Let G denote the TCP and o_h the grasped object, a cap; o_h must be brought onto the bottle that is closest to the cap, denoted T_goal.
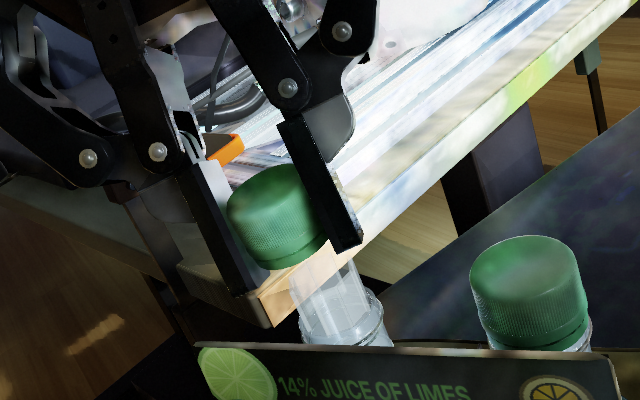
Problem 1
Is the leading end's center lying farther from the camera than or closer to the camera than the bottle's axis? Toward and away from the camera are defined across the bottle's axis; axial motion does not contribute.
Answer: farther
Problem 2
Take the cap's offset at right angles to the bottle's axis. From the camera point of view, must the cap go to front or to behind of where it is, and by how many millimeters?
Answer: To front, 5.7 mm
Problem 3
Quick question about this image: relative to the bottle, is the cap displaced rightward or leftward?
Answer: It's displaced leftward.
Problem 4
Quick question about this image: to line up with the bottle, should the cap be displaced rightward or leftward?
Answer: It should be displaced rightward.
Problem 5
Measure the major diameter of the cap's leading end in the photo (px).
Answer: 88
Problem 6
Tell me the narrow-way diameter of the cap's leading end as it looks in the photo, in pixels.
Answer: 43
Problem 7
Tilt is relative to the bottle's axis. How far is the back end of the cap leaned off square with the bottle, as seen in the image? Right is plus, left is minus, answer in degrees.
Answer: -6°
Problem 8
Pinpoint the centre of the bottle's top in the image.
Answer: (320,274)
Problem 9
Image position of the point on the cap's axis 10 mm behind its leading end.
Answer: (278,213)
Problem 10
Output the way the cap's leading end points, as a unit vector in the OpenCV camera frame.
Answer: [0.43, 0.77, 0.47]
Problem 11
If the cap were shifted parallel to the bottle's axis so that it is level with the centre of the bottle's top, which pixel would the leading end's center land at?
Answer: (306,268)
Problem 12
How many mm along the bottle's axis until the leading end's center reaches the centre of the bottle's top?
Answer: 10.3 mm
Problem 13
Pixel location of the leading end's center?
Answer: (294,240)
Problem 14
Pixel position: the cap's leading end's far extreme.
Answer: (285,221)
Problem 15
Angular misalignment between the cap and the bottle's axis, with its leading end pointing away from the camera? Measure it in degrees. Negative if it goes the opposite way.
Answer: 1
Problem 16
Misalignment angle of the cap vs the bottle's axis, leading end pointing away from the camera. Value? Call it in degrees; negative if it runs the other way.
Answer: 1
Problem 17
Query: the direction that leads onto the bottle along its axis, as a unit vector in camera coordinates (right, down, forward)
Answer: [0.34, 0.82, 0.45]
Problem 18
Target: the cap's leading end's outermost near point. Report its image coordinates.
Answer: (303,261)
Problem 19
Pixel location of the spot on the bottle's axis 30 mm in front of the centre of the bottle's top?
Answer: (282,185)
